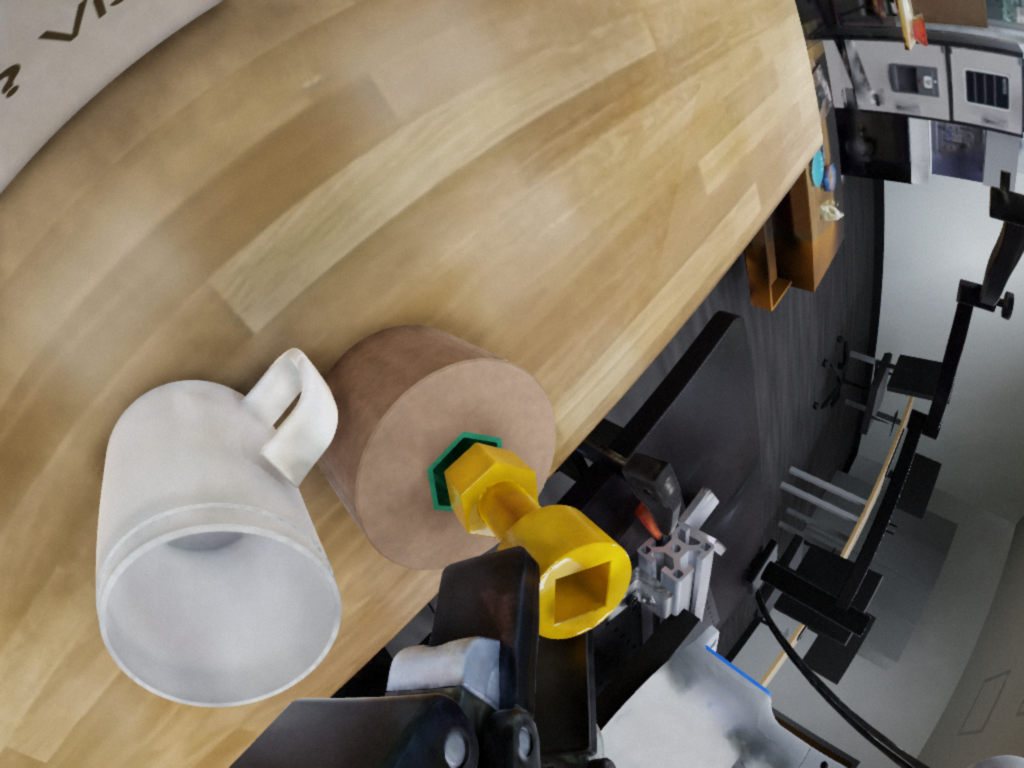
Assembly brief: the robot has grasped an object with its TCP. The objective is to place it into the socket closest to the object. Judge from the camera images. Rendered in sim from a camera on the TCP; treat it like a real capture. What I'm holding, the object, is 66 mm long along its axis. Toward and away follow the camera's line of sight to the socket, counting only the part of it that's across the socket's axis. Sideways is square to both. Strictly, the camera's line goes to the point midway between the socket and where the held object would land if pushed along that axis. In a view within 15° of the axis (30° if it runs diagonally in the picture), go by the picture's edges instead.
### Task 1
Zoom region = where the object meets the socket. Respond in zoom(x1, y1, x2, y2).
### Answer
zoom(320, 340, 670, 690)
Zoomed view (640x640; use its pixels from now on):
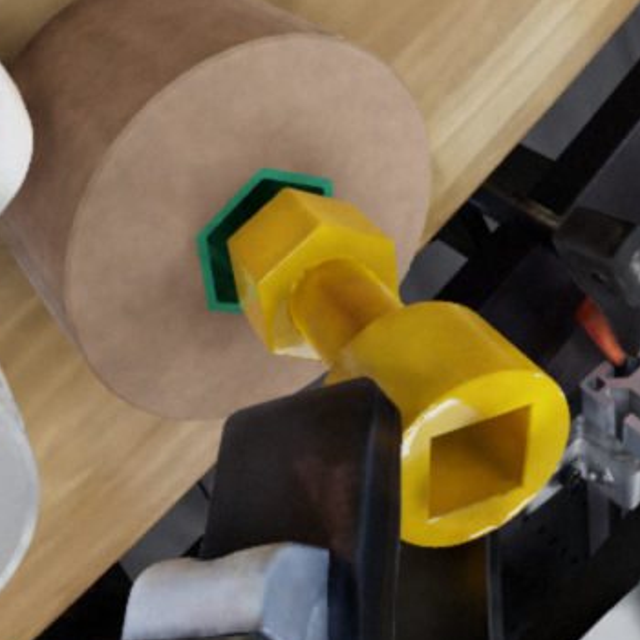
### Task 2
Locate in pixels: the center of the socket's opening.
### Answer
x=270, y=245
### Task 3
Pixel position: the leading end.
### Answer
x=295, y=255
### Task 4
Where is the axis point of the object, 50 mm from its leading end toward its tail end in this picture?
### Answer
x=420, y=400
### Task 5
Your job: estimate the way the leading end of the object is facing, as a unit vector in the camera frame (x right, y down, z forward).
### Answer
[-0.40, -0.25, 0.88]
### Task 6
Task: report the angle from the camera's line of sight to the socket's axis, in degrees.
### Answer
44.4°
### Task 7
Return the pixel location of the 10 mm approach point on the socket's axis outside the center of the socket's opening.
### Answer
x=300, y=269
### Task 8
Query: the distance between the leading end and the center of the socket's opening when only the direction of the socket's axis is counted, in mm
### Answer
6.7 mm
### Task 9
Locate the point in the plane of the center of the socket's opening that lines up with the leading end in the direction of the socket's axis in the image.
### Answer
x=276, y=239
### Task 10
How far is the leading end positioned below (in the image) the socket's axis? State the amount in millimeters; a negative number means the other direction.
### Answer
-1.5
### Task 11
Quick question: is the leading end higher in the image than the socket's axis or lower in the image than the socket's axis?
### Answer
higher
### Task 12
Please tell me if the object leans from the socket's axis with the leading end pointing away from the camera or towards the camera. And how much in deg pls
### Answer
away, 13.6°
